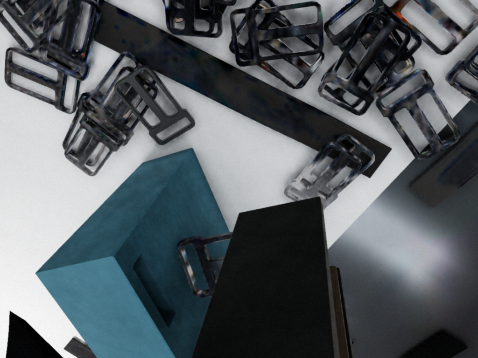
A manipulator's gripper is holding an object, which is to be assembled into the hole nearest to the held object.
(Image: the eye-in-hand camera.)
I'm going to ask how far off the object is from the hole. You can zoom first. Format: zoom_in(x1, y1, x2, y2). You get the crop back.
zoom_in(90, 168, 280, 358)
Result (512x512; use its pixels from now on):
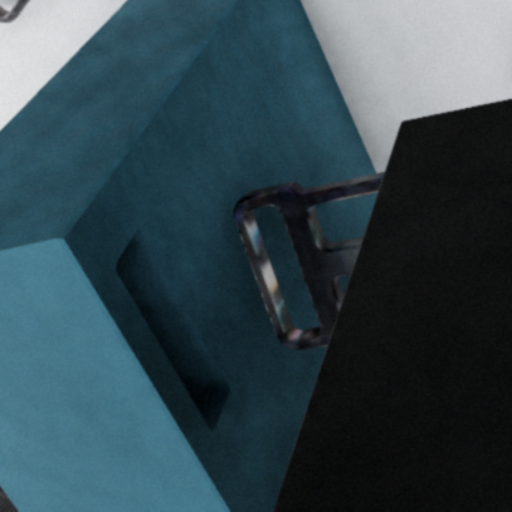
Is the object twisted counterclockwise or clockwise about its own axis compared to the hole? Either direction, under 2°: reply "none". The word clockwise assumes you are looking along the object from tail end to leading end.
Clockwise
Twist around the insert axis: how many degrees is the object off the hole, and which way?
14°, clockwise
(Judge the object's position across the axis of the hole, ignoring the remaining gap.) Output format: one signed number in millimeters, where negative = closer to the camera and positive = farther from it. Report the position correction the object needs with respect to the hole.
-10.9
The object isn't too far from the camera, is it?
Yes, it is.
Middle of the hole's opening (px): [176, 332]
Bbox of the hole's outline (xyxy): [113, 227, 230, 433]
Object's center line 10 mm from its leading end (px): [327, 261]
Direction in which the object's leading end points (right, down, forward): [-0.92, 0.25, 0.29]
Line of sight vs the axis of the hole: 57°
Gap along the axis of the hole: 6.1 mm
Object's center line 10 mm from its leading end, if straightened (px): [327, 261]
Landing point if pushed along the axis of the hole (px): [216, 282]
